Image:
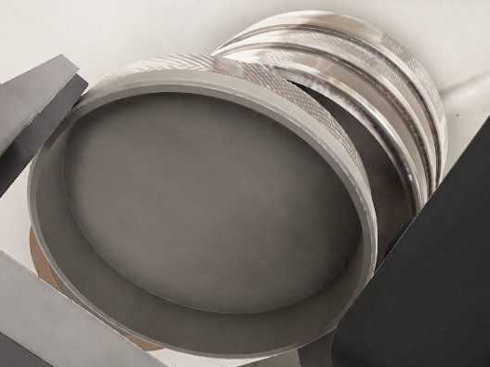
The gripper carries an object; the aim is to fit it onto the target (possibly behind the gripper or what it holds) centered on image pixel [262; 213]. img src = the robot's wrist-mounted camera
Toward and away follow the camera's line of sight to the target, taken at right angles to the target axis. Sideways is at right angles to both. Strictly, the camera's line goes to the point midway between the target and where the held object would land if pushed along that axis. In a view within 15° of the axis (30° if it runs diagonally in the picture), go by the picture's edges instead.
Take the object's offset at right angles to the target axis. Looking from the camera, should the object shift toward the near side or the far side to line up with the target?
Far side

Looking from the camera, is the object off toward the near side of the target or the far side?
Near side

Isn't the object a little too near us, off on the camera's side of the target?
Yes

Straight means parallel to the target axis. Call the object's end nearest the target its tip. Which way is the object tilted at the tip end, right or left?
Left

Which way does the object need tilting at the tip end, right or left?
Right

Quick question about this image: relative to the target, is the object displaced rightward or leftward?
It's displaced leftward.

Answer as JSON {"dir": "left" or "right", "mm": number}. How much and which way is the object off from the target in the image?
{"dir": "left", "mm": 10}

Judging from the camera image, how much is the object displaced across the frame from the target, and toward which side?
10 mm toward the left
